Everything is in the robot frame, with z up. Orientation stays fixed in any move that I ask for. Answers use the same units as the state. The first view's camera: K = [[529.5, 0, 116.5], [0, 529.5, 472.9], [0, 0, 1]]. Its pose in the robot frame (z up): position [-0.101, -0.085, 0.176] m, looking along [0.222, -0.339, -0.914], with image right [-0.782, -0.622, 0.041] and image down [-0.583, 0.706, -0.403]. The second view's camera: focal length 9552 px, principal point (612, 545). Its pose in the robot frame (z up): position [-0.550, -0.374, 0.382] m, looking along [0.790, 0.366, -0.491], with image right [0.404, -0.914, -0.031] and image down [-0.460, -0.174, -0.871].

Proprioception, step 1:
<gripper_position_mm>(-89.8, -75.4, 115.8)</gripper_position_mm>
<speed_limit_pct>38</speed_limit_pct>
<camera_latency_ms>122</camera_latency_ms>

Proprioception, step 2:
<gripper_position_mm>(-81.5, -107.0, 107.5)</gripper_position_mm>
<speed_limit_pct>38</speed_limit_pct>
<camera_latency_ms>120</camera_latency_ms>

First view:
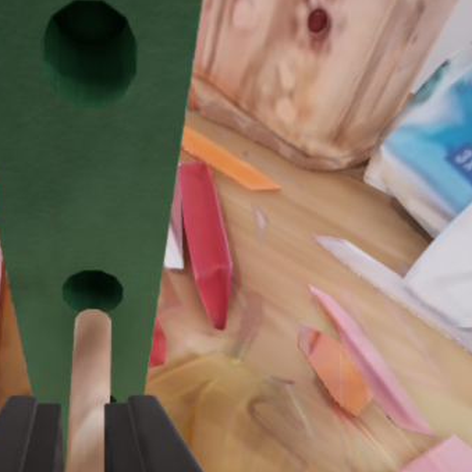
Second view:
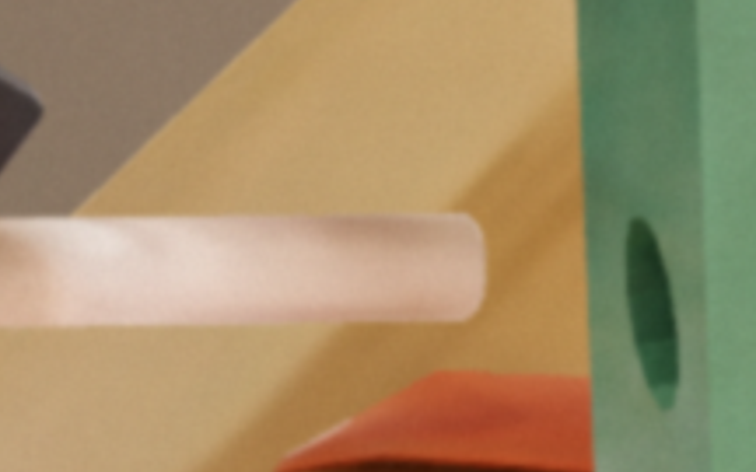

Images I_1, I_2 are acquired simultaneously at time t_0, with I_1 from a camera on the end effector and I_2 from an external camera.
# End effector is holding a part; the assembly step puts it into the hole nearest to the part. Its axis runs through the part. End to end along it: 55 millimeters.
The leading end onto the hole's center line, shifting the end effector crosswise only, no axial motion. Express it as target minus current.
(0.1, 0.1, -5.5)

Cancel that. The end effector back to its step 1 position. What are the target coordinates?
(-89.8, -75.4, 115.8)
